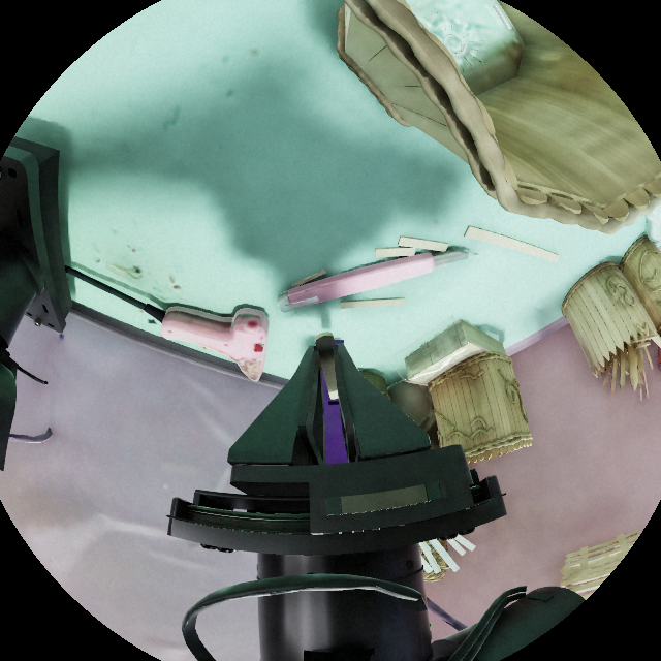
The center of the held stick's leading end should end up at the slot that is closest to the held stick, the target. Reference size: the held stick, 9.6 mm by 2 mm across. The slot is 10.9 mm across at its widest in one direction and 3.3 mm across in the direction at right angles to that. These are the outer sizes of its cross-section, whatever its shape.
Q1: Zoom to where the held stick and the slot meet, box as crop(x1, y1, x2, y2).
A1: crop(280, 340, 390, 450)
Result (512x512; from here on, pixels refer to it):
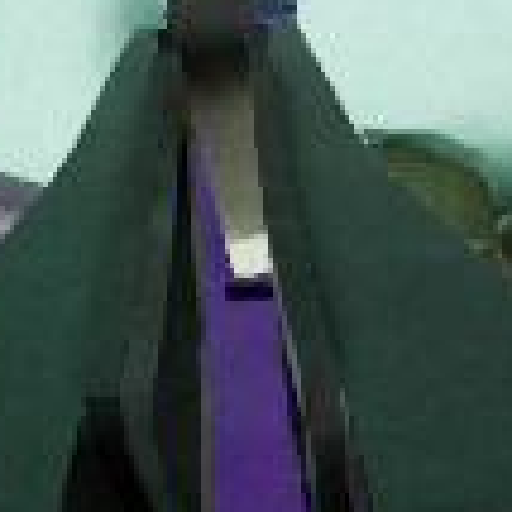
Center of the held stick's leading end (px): [259, 267]
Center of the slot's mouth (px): [253, 292]
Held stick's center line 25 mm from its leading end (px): [251, 228]
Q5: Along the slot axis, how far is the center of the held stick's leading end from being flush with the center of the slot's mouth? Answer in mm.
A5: Can't tell exactly from this far: probably 6 to 31 mm. A closer look would settle it.
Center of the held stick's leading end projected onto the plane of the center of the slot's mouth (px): [252, 291]
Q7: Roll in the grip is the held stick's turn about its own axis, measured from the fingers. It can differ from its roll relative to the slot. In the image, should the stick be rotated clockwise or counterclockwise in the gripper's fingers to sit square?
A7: clockwise
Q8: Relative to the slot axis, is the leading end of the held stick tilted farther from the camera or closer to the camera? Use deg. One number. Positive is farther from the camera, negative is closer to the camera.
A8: 6
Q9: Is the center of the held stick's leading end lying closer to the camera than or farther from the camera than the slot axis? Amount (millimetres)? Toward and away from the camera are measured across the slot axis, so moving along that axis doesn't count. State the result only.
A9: 0.1 mm farther
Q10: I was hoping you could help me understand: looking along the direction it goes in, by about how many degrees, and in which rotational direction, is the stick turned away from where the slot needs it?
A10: 13° counterclockwise
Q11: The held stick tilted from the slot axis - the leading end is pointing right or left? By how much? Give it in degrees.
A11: 7 degrees right
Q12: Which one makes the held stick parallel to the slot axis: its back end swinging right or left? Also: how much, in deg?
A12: 7 degrees right
